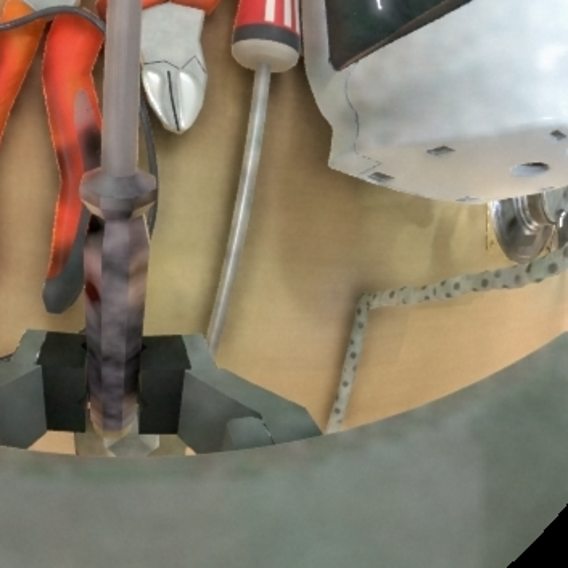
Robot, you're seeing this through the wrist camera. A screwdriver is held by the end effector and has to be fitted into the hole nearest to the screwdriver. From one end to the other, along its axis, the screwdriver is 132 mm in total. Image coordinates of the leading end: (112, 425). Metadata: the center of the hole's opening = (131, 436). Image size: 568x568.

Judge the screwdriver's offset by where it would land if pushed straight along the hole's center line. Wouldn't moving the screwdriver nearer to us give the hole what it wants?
No
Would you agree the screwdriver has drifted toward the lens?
Yes
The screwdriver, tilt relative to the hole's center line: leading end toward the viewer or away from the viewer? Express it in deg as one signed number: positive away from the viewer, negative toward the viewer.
+1
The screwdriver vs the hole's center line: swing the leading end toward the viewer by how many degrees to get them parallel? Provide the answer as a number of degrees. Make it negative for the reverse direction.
+1
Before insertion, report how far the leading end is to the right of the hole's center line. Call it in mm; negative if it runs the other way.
-5.2
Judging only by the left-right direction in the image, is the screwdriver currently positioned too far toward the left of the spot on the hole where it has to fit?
Yes
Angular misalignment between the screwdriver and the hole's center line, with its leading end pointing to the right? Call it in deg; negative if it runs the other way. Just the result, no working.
-1
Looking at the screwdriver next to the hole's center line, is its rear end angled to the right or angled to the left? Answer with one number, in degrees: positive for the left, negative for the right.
-1
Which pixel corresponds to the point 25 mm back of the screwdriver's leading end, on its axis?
(113, 372)
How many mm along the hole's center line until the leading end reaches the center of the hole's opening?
10.7 mm
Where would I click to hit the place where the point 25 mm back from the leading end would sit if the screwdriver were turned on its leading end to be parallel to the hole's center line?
(112, 370)
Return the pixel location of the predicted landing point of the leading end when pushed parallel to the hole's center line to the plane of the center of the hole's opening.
(112, 443)
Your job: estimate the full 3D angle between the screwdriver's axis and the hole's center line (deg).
2
